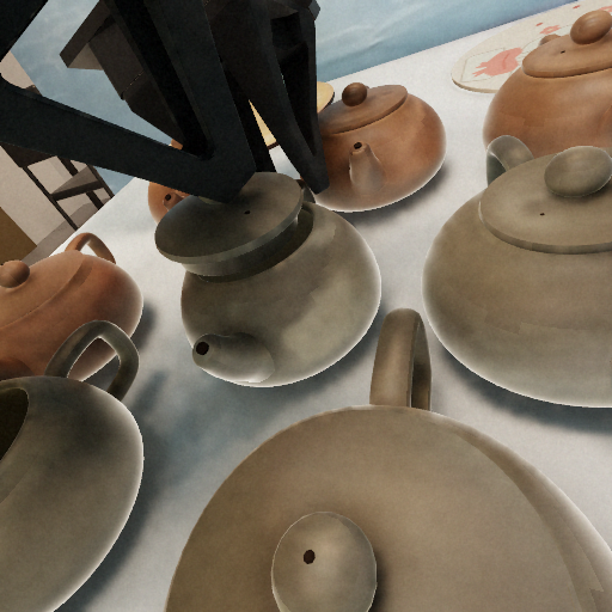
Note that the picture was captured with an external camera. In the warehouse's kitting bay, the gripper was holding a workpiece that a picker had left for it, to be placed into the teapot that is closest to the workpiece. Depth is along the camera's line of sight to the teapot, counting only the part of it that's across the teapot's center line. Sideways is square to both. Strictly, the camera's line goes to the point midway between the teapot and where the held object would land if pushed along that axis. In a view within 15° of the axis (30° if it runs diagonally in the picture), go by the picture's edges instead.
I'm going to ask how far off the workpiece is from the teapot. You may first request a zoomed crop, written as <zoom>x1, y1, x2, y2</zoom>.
<zoom>60, 100, 350, 390</zoom>
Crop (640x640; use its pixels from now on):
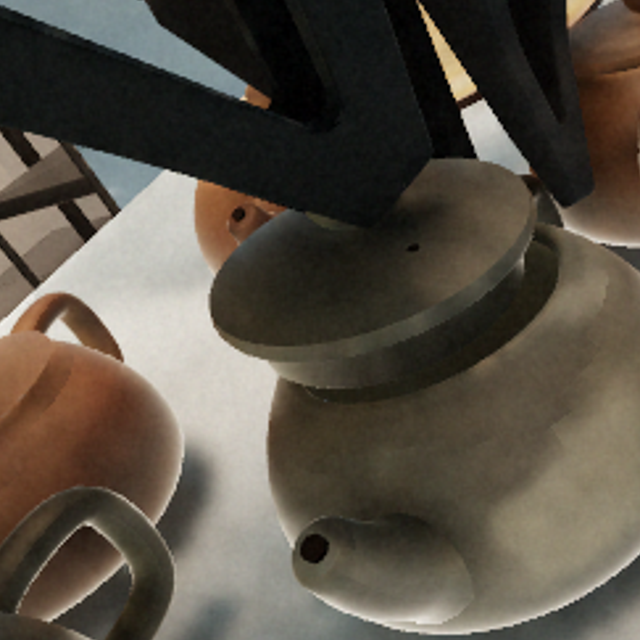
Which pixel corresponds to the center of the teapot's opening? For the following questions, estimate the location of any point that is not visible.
[425, 306]
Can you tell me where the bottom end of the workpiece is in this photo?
[393, 301]
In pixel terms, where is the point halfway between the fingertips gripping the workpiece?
[373, 186]
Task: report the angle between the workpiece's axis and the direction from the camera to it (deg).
61°
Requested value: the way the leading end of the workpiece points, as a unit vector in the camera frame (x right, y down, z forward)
[0.24, 0.71, 0.66]
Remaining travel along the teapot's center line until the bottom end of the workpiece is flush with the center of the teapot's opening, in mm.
2.9 mm
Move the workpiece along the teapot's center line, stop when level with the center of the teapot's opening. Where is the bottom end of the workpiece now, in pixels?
[401, 316]
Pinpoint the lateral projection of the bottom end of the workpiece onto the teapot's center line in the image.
[417, 291]
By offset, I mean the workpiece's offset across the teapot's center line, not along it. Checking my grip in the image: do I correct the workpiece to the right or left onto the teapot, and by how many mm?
Right, 4.2 mm
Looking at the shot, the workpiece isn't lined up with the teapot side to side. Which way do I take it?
Right
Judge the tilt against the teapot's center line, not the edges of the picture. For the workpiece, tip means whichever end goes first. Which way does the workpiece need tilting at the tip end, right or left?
Right
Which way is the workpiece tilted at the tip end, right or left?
Left
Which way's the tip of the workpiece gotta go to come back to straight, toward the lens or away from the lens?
Toward
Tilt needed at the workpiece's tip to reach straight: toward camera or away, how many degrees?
Toward, 4°
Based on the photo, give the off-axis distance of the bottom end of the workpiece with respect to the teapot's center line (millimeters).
4.3 mm
